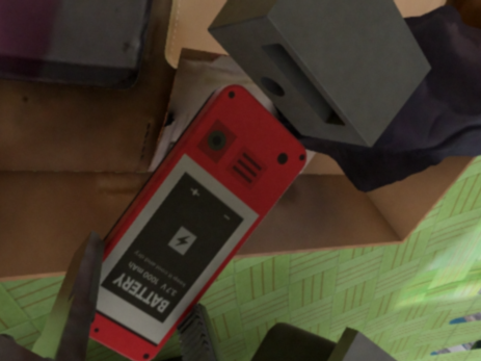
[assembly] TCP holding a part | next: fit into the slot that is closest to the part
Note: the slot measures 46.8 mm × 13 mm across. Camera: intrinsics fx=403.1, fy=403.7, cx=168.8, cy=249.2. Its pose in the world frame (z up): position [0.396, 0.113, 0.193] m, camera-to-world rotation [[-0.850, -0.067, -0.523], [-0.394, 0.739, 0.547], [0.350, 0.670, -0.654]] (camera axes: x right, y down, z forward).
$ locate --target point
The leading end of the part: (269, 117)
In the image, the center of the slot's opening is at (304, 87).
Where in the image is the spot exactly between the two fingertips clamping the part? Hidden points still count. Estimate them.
(142, 282)
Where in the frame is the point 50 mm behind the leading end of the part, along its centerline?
(191, 219)
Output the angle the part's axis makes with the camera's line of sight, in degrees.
74 degrees
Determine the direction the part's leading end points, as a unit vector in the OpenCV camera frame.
[0.60, -0.79, -0.10]
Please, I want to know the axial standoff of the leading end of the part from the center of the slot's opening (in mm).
19 mm
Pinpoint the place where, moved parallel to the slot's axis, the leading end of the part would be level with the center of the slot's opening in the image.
(298, 76)
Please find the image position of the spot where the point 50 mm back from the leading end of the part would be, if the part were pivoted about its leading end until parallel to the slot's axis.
(193, 221)
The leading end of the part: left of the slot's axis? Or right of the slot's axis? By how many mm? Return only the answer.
left, 4 mm
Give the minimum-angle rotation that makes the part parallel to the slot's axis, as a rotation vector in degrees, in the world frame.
[2, -1, 0]
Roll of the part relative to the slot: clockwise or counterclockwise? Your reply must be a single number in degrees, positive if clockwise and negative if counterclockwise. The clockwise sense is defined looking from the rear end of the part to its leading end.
-8
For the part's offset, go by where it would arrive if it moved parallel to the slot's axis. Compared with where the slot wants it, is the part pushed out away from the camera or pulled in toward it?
Pulled in
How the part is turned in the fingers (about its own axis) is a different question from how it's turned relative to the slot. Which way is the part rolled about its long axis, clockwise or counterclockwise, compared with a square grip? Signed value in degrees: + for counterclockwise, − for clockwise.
-3
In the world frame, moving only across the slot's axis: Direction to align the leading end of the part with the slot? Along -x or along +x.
-x
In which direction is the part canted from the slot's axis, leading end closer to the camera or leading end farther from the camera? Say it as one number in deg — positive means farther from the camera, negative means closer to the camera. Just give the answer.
-1
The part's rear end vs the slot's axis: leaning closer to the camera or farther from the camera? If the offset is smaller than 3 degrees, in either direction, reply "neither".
neither
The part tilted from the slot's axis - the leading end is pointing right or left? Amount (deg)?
right, 1 degree
